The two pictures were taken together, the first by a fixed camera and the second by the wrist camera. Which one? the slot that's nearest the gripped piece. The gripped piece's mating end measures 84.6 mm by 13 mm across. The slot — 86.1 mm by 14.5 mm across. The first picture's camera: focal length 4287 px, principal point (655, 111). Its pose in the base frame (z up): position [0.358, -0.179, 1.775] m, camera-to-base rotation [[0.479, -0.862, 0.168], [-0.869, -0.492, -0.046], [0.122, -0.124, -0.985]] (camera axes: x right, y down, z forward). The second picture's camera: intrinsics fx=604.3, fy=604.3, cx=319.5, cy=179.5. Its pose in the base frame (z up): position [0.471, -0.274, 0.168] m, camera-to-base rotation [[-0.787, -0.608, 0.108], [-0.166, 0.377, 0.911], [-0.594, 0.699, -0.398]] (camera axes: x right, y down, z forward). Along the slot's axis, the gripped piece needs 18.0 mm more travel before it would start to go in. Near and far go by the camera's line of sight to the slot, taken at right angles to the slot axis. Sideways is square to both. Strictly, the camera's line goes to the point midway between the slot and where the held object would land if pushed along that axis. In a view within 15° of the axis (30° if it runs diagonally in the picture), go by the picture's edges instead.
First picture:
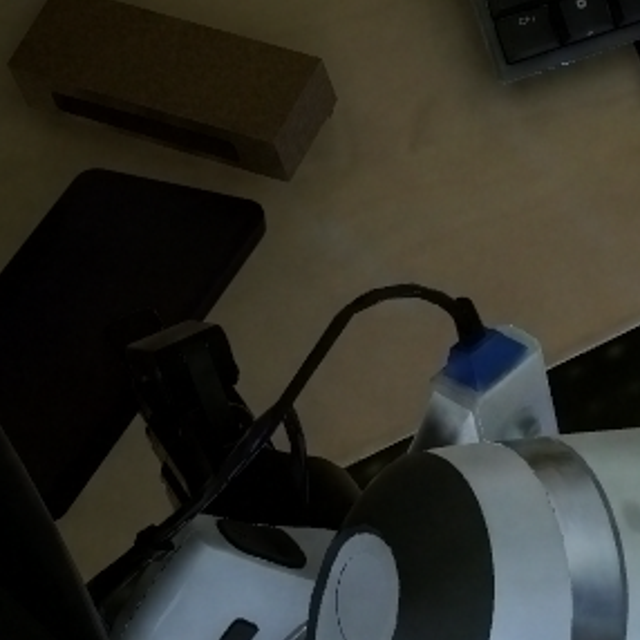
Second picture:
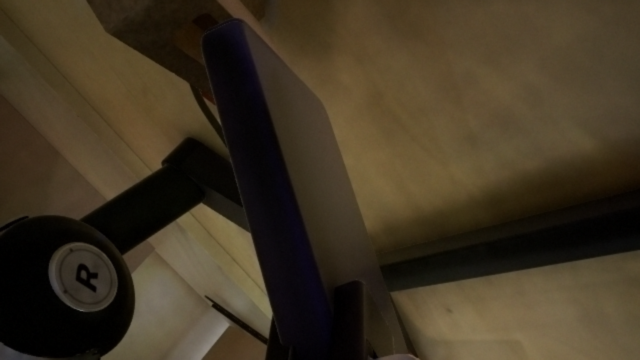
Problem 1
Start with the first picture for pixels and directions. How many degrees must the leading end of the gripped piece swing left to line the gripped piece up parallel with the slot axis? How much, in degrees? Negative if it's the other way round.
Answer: 5

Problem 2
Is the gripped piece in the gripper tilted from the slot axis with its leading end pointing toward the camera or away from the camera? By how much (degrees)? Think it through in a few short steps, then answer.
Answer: If it were straight, the gripped piece would be seen about 65° from end-on
It's seen about 50° from end-on
Its tail end leans 65 - 50 = 15° toward the camera, so its leading end points away from the camera
So: away, 15°

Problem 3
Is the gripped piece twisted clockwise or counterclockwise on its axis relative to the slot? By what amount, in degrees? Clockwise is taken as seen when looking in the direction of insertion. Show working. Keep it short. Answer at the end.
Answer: Across its leading end, its midline runs from (94, 173) to (264, 210)
Matched to the slot, that would run from (94, 172) to (264, 212)
So it's rolled about 1° counterclockwise
So: counterclockwise, 1°
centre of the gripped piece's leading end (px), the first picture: (178, 191)
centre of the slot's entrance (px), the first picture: (144, 125)
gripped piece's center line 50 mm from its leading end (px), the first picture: (119, 271)
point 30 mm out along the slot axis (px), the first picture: (108, 184)
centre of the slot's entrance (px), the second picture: (239, 68)
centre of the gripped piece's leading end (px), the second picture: (270, 68)
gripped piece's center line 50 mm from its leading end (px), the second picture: (316, 213)
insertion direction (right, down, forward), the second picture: [-0.55, -0.80, 0.23]
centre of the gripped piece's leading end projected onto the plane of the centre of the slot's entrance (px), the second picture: (241, 26)
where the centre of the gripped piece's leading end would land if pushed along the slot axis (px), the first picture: (199, 156)

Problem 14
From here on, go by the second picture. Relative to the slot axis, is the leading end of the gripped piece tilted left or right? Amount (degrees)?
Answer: right, 16°

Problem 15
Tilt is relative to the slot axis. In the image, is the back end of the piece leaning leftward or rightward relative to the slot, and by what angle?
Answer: Leftward, 16°

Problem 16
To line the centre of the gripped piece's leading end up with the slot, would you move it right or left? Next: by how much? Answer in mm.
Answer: left, 8.9 mm

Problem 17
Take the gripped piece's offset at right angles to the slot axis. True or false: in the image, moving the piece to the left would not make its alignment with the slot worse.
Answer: True
